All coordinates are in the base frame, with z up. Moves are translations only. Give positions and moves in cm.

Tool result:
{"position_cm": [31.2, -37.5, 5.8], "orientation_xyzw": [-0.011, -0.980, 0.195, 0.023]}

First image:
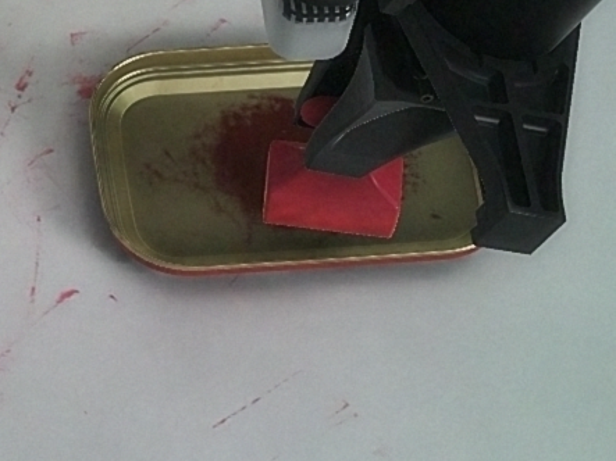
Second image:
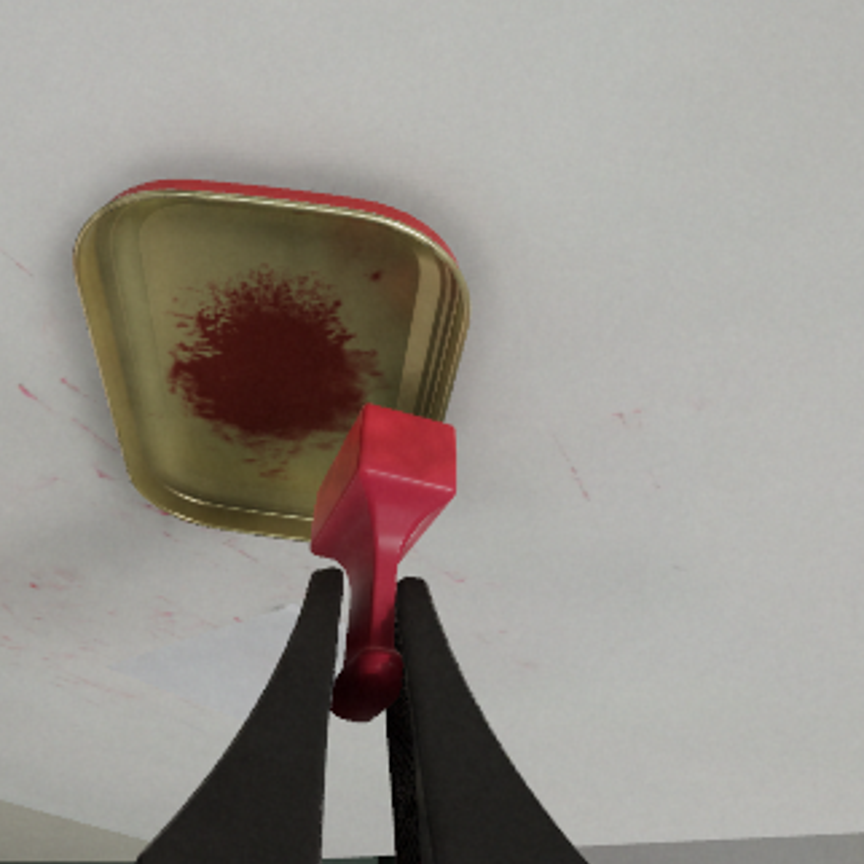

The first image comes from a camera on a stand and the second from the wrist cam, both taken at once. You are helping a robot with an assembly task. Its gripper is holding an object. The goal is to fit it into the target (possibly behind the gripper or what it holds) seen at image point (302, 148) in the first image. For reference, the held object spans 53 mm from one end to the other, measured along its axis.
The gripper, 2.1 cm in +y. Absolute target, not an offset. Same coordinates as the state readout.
[31.2, -35.4, 5.8]

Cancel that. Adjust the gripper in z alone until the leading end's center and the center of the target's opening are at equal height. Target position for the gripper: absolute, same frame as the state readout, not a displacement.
[31.2, -37.5, 4.7]
